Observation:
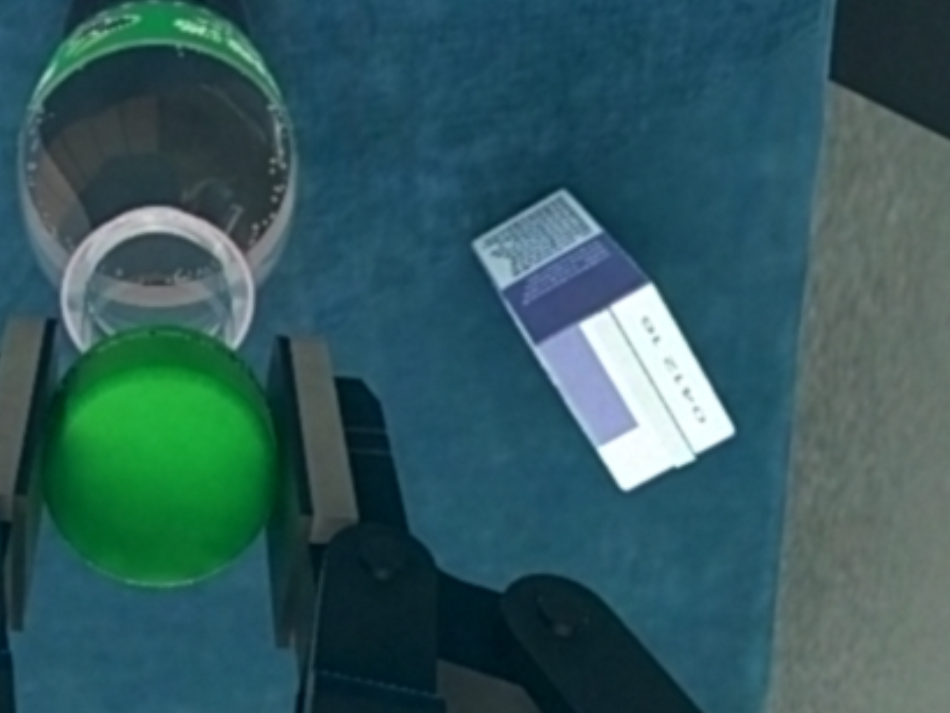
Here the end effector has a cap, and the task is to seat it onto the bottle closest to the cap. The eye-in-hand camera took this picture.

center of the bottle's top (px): (157, 344)
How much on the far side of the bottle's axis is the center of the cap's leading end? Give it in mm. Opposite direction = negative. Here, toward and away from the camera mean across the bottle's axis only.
-1.8
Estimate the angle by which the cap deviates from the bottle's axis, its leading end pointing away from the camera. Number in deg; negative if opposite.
+9
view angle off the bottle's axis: 27°
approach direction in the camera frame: [-0.02, -0.37, 0.93]
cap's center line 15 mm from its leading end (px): (160, 476)
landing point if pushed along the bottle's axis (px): (159, 334)
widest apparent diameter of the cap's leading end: 224 px
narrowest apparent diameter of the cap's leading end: 208 px
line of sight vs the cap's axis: 22°
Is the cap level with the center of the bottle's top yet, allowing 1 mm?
no
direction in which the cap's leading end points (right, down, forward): [-0.02, -0.23, 0.97]
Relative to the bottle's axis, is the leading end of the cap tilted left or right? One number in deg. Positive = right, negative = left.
0
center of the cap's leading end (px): (159, 430)
